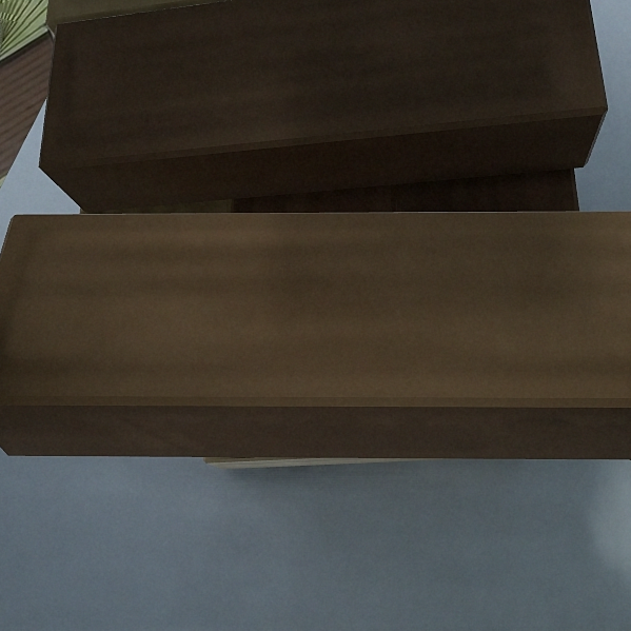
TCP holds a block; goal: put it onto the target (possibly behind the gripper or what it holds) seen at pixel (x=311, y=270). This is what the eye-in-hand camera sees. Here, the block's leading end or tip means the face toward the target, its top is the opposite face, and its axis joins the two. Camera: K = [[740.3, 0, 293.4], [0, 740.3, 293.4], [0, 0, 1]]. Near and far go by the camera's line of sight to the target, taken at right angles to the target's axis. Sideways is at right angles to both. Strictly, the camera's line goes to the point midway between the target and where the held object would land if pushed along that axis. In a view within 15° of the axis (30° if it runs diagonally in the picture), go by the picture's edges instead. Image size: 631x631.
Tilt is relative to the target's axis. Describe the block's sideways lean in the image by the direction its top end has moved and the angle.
Right, 14°

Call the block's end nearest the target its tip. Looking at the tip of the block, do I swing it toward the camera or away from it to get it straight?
Away

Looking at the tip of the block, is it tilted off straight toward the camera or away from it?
Toward

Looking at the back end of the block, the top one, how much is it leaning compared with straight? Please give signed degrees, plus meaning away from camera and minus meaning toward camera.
+10°

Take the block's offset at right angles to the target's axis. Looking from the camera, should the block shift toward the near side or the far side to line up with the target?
Far side

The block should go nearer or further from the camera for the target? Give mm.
Further, 14.0 mm.

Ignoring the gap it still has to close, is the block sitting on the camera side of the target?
Yes
